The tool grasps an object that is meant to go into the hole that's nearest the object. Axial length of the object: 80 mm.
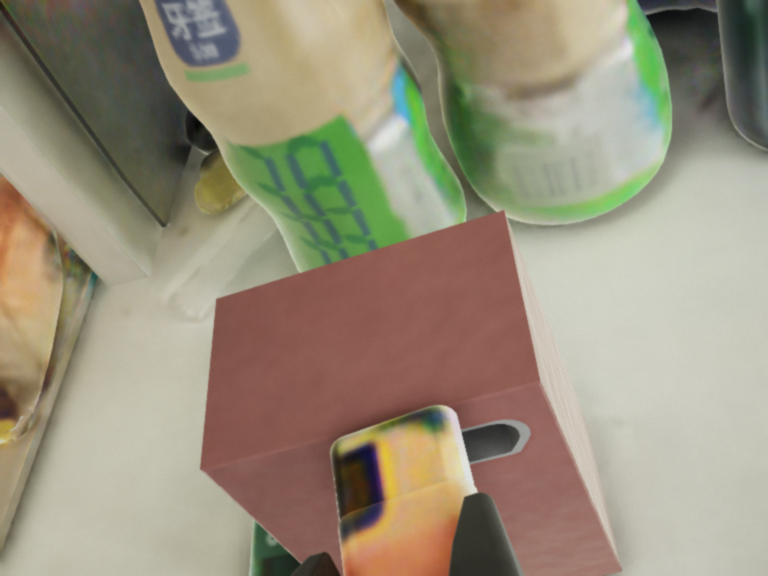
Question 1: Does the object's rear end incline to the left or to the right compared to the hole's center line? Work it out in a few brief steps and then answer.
Leading end at (394, 432)
20 mm back along its center line: (414, 542)
If it were straight, that would be at (402, 544)
The difference has a component of 12.4 px to the right
At about 6.58 px/mm, that's 12.4 / 6.58 = 1.9 mm
Its rear end leans asin(1.9 / 20) = 5° that way, so its leading end points to the left
So: Right
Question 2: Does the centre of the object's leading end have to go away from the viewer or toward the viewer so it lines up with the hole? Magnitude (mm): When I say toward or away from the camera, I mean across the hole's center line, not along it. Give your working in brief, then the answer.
Leading end at (394, 432), hole at (456, 449)
Gap along the axis ≈ 2.9 mm
Pushed straight in, it lands at (392, 418)
Its miss has a component of 37.5 px toward the viewer
Scale that way ≈ 3.14 px/mm
Offset = 37.5 / 3.14 = 11.9 mm
So: 11.9 mm away
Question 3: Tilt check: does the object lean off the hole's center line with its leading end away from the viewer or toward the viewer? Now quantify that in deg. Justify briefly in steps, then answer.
Leading end at (394, 432)
20 mm back along its center line: (414, 542)
If it were straight, that would be at (402, 544)
The difference has a component of 0.7 px toward the viewer
At about 3.02 px/mm, that's 0.7 / 3.02 = 0.2 mm
Its rear end leans asin(0.2 / 20) = 1° that way, so its leading end points away from the viewer
So: 1° away
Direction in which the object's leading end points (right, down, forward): [-0.15, -0.72, 0.68]
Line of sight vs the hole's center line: 59°
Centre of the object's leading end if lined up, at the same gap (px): (458, 464)
